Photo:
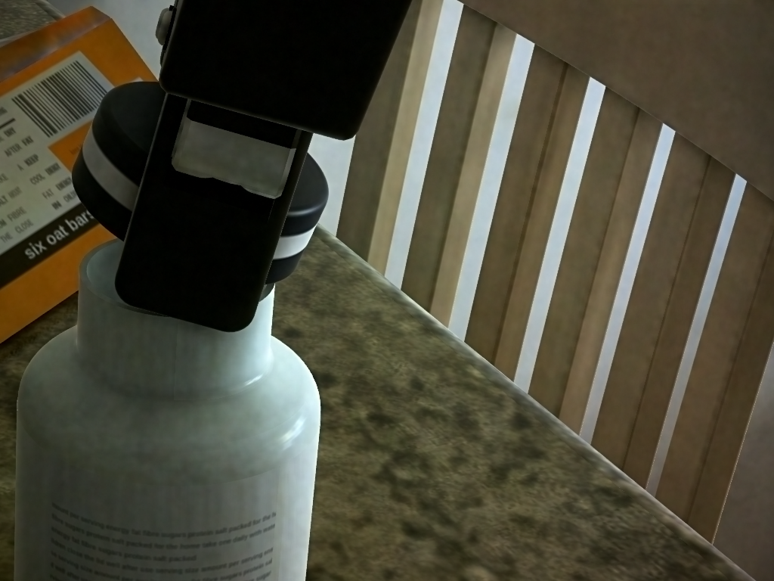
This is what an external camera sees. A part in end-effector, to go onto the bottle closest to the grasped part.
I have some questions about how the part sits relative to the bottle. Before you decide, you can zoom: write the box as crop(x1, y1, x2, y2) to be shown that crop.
crop(70, 80, 490, 500)
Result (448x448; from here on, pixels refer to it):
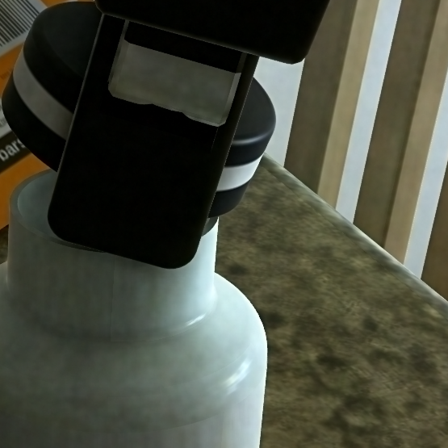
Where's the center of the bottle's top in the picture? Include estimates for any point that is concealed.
(114, 205)
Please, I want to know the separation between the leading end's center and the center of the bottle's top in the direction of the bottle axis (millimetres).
6.6 mm
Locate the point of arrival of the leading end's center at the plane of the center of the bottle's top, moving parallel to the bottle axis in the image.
(121, 185)
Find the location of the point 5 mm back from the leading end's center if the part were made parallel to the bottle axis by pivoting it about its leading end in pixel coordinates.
(124, 116)
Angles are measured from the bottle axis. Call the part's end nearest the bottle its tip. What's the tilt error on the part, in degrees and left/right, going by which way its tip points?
19° left
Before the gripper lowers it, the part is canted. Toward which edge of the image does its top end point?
Right
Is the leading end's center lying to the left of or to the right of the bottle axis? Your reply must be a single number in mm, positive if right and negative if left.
+0.8
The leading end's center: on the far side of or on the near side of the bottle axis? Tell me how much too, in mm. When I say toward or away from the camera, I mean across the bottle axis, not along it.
Far side, 7.4 mm
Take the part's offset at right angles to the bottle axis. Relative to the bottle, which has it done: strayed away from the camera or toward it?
away
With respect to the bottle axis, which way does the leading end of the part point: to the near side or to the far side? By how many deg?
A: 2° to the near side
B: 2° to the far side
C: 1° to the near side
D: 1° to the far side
B
